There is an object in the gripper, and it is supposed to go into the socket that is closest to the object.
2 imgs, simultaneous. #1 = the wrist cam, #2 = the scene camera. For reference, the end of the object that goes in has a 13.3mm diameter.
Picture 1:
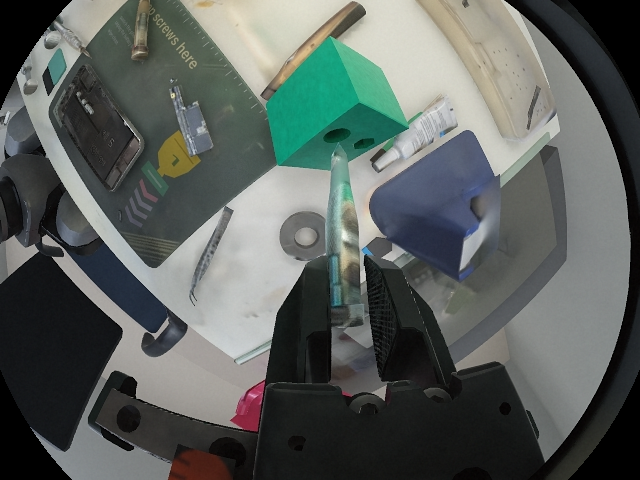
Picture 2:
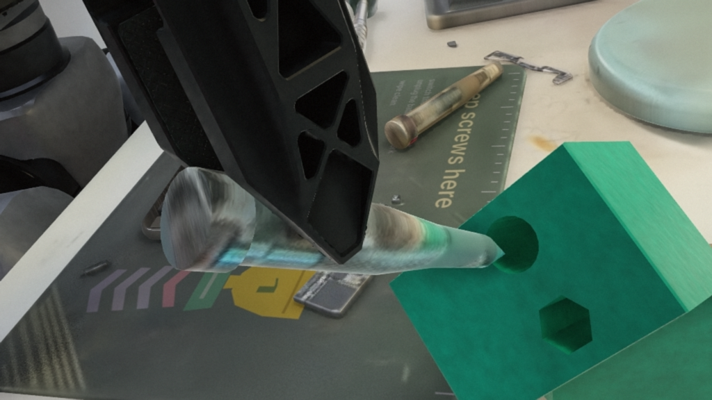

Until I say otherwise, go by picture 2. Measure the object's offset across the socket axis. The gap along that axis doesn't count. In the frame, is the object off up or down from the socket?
down
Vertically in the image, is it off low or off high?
Low
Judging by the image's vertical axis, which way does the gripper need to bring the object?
Up
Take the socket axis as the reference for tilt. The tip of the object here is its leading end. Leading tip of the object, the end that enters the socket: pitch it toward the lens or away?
Away
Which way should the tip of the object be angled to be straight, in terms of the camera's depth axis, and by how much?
Away from the camera, 7.9°
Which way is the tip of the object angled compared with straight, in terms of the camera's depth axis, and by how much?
Toward the camera, 7.9°
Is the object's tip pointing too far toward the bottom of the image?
Yes
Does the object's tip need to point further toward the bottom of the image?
No
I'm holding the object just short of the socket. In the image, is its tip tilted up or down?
Down
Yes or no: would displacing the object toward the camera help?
Yes
